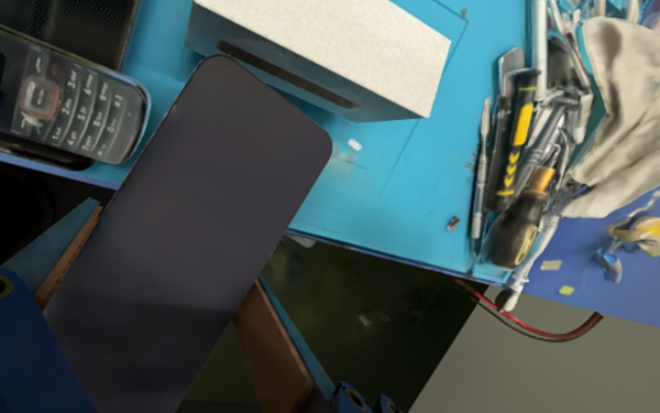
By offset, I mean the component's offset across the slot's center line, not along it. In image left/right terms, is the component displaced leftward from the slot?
Yes
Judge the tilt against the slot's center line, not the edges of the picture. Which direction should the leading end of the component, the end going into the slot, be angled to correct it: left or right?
left
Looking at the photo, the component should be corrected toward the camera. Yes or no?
No
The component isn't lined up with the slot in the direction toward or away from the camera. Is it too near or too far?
Too near
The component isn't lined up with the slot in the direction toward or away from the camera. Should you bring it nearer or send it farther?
Farther
